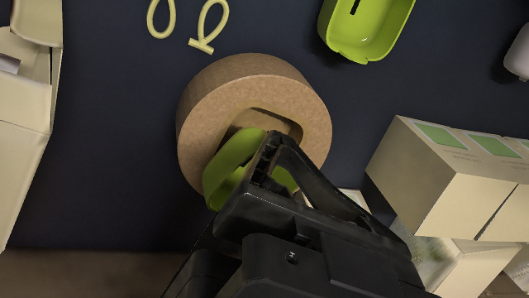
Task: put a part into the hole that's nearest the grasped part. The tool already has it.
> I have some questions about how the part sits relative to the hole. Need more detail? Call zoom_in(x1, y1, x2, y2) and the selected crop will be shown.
zoom_in(130, 70, 330, 270)
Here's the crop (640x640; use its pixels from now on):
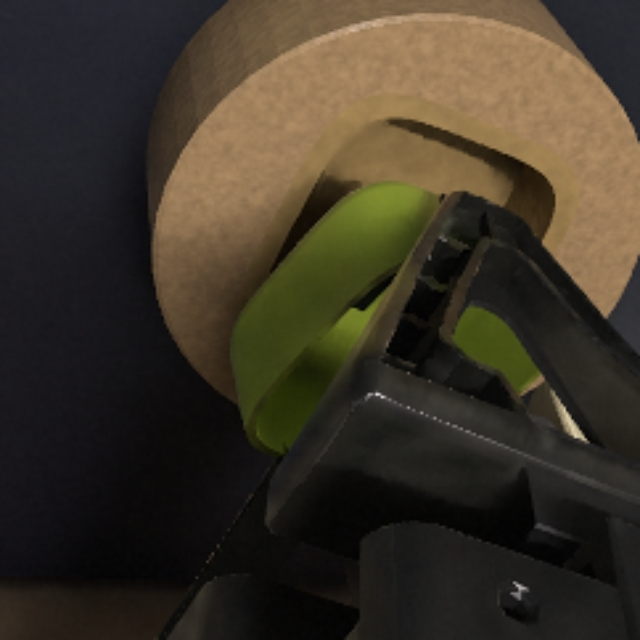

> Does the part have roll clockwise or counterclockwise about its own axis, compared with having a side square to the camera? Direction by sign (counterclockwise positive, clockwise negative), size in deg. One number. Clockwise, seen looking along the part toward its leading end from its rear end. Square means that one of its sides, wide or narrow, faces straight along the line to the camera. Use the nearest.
34.1

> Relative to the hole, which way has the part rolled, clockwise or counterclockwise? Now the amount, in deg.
Clockwise, 10.2 degrees

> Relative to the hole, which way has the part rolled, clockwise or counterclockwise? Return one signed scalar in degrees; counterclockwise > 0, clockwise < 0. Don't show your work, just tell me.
-10.2

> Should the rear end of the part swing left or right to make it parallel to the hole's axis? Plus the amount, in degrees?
Left, 3.5 degrees

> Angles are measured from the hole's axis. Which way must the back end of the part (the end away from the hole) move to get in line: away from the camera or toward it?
Toward it

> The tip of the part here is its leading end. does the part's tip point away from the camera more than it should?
no

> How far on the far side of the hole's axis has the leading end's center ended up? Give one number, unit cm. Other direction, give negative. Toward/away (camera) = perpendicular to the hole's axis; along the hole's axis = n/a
-0.62

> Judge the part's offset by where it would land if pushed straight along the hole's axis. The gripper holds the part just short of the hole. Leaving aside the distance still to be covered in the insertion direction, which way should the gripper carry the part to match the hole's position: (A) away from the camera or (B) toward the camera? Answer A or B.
A

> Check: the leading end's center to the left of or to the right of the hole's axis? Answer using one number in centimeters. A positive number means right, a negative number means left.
-0.79

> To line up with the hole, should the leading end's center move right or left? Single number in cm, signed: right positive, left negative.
0.79
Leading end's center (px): [372, 283]
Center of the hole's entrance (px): [410, 252]
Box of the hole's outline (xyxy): [264, 118, 554, 367]
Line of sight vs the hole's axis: 36.4 degrees
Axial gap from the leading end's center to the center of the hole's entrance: 1.30 cm
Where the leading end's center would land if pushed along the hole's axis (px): [358, 240]
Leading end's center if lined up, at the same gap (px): [427, 295]
